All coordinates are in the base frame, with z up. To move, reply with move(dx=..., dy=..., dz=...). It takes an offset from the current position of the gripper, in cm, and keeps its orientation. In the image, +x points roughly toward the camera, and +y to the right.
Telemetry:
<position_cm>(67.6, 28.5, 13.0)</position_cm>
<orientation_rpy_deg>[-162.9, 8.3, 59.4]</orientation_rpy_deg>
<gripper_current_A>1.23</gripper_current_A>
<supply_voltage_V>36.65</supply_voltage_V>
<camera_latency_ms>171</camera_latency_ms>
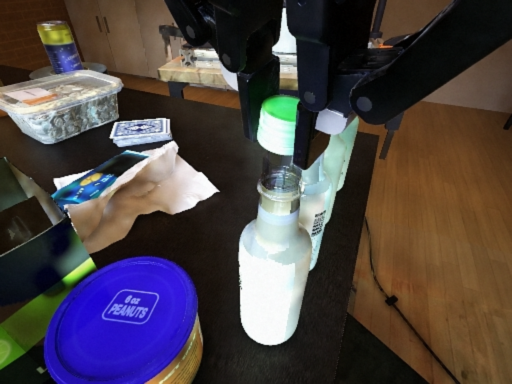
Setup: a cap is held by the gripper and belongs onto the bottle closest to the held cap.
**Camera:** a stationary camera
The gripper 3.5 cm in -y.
move(dx=0.0, dy=-3.5, dz=0.0)
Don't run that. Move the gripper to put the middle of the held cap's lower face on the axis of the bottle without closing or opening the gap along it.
move(dx=0.4, dy=0.1, dz=0.0)
